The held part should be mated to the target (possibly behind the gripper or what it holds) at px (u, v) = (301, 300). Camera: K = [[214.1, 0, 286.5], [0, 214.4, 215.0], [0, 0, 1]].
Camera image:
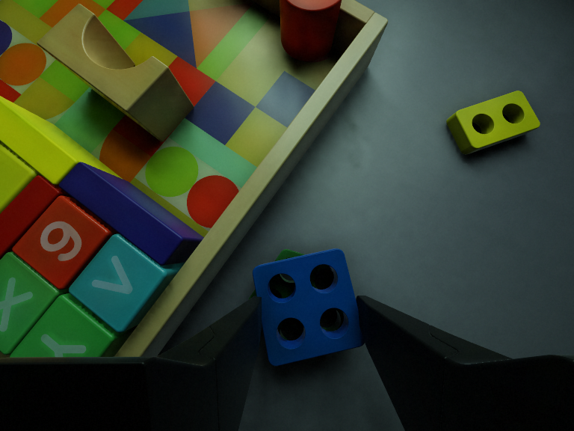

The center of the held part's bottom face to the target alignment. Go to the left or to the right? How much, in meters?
0.0020 m left

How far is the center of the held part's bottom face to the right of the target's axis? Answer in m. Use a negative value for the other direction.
0.0020

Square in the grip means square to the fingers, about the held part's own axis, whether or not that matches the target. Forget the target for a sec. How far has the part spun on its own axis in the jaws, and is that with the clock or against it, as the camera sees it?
12 degrees against the clock

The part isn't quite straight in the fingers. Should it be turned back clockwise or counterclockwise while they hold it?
It should be turned back clockwise, 12 degrees.

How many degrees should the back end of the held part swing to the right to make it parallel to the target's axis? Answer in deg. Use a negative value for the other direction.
0

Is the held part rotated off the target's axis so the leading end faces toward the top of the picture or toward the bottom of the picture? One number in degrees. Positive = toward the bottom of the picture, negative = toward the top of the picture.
0

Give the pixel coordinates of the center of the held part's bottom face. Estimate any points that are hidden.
(306, 300)

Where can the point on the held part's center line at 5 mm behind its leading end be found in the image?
(307, 303)

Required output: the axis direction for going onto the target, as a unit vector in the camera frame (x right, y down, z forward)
[0.00, 0.15, 0.99]

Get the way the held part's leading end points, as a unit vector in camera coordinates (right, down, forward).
[0.00, 0.15, 0.99]

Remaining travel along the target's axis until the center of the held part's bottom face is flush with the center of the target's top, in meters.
Can't tell exactly when looking along the axis: probably 0.0000 to 0.0110 m. A side view would settle it.

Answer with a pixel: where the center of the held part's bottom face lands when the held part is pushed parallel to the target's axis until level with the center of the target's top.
(305, 299)
